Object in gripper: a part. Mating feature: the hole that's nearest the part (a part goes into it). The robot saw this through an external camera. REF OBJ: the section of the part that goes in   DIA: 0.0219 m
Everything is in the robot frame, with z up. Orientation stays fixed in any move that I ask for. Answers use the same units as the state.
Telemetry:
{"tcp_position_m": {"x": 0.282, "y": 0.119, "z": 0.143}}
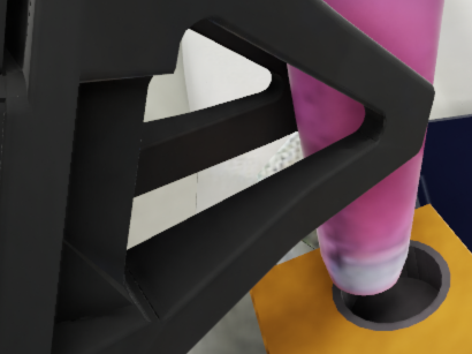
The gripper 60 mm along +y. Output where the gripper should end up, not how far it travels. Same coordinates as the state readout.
{"x": 0.282, "y": 0.179, "z": 0.143}
